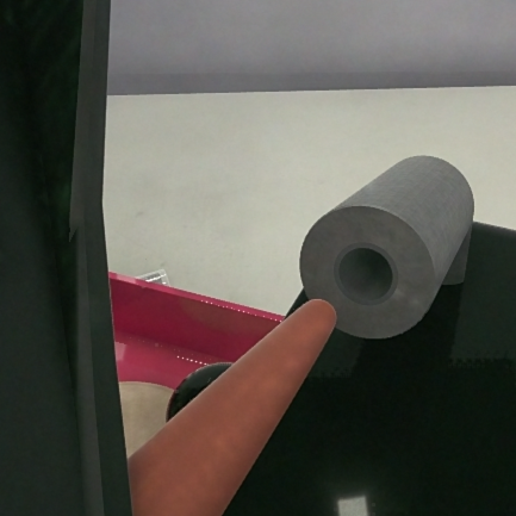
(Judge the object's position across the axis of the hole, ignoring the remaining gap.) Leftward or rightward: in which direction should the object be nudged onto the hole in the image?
Rightward
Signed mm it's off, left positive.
1.5 mm
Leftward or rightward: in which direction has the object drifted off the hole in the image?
Leftward
